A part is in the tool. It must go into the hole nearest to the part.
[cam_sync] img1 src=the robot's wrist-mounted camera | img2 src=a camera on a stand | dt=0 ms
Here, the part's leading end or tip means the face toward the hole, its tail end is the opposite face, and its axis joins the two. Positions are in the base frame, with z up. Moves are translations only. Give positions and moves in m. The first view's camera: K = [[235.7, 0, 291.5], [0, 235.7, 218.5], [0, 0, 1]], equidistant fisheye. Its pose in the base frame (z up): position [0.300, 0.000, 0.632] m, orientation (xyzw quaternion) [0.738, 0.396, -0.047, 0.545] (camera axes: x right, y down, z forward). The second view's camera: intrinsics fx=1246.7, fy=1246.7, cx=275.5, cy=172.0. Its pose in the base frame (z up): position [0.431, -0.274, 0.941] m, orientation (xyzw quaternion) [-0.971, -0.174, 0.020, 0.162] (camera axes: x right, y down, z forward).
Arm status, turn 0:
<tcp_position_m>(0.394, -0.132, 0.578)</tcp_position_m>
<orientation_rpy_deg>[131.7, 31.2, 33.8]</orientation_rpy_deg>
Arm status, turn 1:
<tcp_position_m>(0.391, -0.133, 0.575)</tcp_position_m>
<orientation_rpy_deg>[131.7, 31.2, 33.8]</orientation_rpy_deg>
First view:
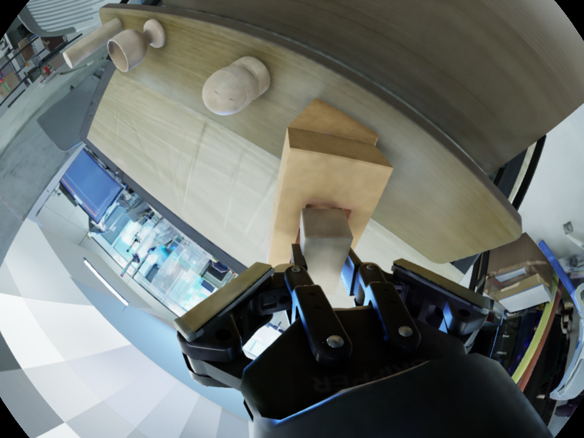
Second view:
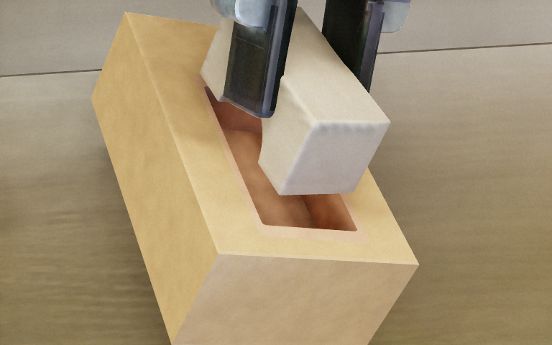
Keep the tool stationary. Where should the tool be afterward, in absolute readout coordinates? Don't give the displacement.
(0.391, -0.133, 0.575)
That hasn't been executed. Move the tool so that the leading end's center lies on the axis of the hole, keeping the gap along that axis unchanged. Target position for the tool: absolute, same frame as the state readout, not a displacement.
(0.396, -0.135, 0.576)
